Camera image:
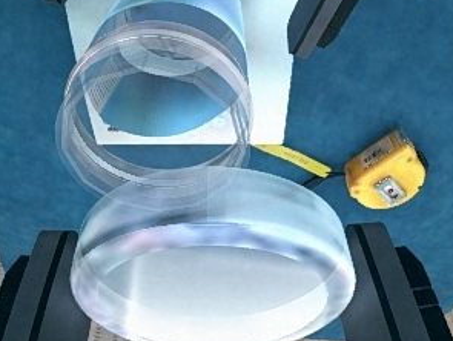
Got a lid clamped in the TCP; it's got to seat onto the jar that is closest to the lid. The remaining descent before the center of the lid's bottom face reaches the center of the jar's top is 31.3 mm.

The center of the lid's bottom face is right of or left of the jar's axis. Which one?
Right
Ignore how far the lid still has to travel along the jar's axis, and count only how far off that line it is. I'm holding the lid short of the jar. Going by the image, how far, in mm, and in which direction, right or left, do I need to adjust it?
16 mm, left
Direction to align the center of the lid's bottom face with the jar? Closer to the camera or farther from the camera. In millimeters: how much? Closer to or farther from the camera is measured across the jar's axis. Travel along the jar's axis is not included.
Closer, 1 mm
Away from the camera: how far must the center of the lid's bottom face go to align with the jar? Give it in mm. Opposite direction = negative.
-1
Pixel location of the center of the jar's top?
[151, 152]
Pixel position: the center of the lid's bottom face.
[212, 263]
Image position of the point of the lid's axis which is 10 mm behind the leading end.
[212, 305]
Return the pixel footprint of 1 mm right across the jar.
3.8
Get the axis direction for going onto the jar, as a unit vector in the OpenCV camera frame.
[-0.04, -0.68, 0.73]
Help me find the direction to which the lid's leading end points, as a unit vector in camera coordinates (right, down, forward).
[-0.05, -0.68, 0.73]
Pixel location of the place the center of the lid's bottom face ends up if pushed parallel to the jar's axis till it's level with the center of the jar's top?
[213, 160]
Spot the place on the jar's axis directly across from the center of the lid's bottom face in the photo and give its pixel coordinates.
[133, 254]
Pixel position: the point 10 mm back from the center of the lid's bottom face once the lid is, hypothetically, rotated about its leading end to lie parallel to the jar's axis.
[212, 305]
